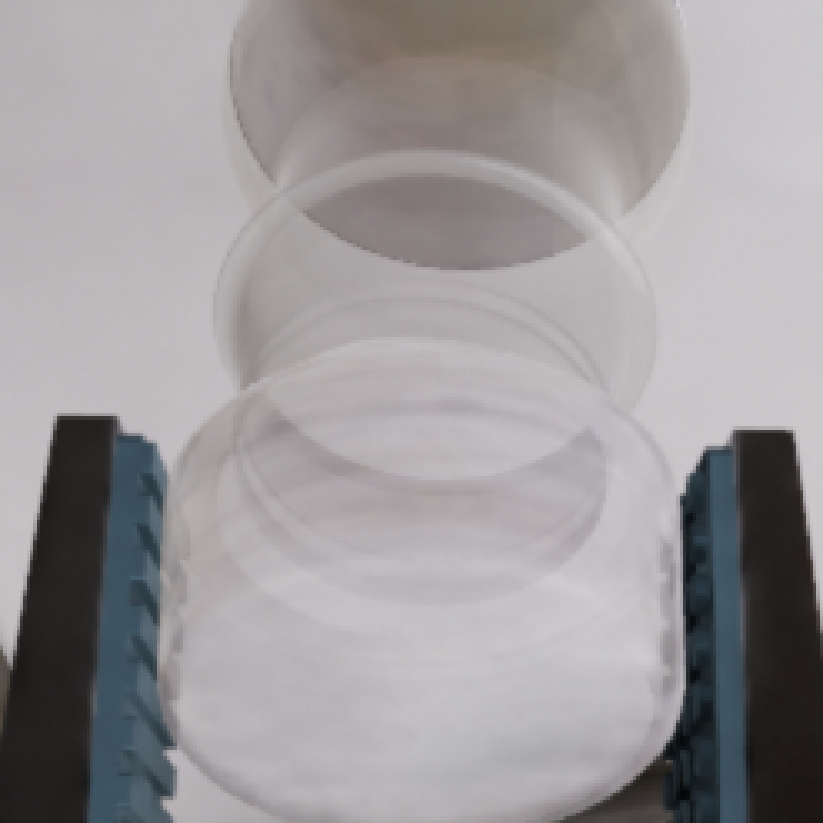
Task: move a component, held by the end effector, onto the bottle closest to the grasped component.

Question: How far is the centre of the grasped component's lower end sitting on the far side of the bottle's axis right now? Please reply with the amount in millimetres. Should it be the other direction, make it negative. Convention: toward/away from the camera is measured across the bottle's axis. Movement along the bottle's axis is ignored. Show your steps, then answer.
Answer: Leading end at (421, 516), bottle at (421, 456)
Gap along the axis ≈ 8.8 mm
Pushed straight on, it lands at (428, 443)
Its miss has a component of 13.7 px towards the camera
Scale that way ≈ 8.41 px/mm
Offset = 13.7 / 8.41 = 1.6 mm
So: -1.6
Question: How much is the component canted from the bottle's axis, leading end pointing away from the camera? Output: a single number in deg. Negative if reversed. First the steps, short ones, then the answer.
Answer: If it were straight, the component would be seen about 46° from end-on
It's seen about 50° from end-on
Its rear end leans 50 - 46 = 4° away from the camera, so its leading end points towards the camera
So: -4
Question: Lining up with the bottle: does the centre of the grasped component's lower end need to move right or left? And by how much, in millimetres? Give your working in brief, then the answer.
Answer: Leading end at (421, 516), bottle at (421, 456)
Gap along the axis ≈ 8.8 mm
Pushed straight on, it lands at (428, 443)
Its miss has a component of 5.3 px right
Scale that way ≈ 11.57 px/mm
Offset = 5.3 / 11.57 = 0.5 mm
So: 0.5 mm left
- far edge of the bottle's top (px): (409, 586)
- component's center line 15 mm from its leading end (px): (421, 666)
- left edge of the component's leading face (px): (164, 506)
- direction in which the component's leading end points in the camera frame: [0.01, -0.76, 0.64]
